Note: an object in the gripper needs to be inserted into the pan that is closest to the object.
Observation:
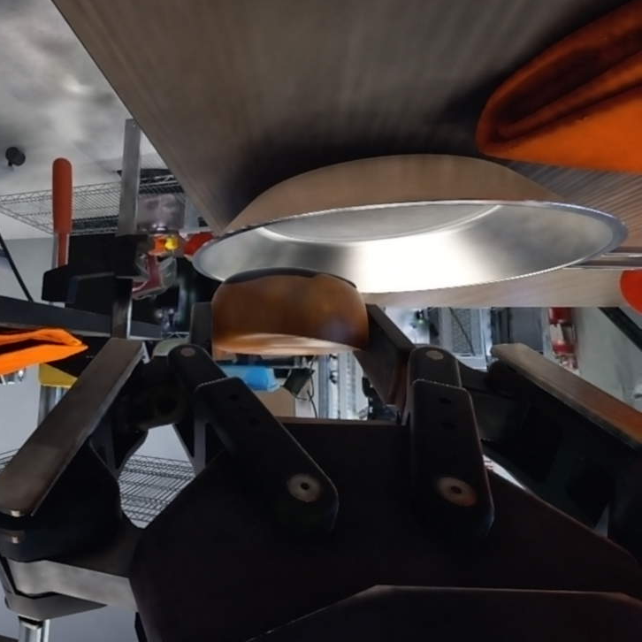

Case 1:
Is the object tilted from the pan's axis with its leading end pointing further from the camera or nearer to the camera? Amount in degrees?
Further, 5 deg

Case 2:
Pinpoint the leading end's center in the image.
(286, 280)

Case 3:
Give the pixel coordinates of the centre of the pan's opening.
(368, 266)

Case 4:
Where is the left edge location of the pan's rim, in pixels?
(205, 272)

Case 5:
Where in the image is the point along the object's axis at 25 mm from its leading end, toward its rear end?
(285, 342)

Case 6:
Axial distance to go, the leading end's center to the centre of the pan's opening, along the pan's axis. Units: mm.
4.9 mm

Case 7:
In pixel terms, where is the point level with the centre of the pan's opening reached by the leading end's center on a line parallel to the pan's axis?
(286, 267)

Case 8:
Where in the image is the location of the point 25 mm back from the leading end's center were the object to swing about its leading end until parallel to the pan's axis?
(286, 342)

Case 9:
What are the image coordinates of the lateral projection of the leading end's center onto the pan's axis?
(369, 278)
